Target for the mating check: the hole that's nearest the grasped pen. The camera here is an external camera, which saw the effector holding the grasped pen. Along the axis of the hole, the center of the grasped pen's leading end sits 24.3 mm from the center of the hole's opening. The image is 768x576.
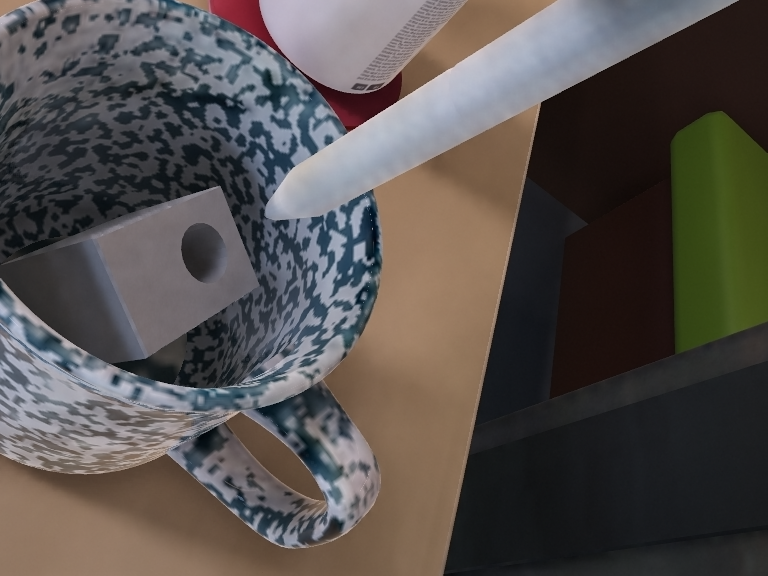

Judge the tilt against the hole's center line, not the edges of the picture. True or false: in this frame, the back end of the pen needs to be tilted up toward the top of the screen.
False
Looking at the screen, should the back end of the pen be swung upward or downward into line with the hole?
downward
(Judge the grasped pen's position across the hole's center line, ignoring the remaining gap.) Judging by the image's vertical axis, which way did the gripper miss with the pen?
Up
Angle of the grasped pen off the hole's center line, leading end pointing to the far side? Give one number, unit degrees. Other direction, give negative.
15
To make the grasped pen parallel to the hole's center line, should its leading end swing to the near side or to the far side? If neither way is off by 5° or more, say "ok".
near side
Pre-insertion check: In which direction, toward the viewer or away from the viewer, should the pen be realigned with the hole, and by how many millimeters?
Away from the viewer, 4 mm
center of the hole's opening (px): (205, 253)
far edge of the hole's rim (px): (226, 247)
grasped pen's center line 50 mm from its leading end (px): (429, 122)
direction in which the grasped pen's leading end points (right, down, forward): [-0.63, 0.22, 0.74]
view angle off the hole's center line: 45°
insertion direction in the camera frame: [-0.83, 0.14, 0.53]
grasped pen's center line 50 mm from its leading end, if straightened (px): (484, 157)
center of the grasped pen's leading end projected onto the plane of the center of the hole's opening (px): (186, 236)
